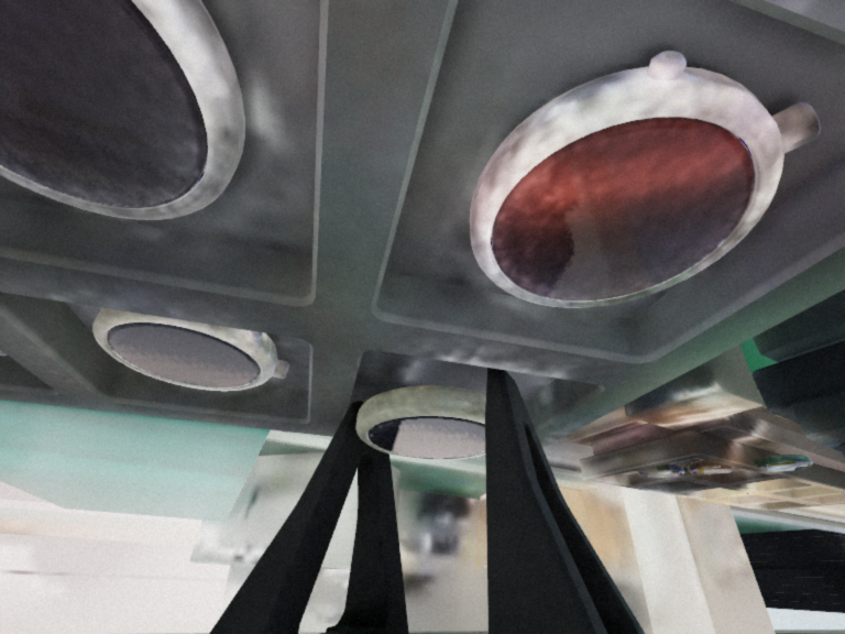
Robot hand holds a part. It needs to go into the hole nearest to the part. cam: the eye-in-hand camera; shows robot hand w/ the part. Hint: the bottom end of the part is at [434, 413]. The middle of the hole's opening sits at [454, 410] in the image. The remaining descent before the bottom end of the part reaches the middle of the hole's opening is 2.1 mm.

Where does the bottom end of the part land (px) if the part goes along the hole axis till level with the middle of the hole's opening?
[434, 406]

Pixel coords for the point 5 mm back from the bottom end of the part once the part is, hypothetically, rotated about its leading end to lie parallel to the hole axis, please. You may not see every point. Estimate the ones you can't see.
[433, 429]

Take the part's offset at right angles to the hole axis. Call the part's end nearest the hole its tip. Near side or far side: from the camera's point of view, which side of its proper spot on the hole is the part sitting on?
Near side

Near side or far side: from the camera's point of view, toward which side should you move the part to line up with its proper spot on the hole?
Far side

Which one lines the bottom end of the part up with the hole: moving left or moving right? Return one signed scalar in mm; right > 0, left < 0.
6.3

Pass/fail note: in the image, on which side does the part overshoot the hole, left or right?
Left

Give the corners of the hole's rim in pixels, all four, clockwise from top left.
[362, 348], [610, 387], [509, 448], [340, 428]

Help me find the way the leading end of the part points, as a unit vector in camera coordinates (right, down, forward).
[0.03, -0.82, 0.57]

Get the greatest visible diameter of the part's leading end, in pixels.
149 px

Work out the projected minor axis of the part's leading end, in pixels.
56 px

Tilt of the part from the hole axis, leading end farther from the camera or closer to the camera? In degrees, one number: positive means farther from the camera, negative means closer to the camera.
1

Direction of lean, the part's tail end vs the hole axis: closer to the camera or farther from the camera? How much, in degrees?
Closer, 1°
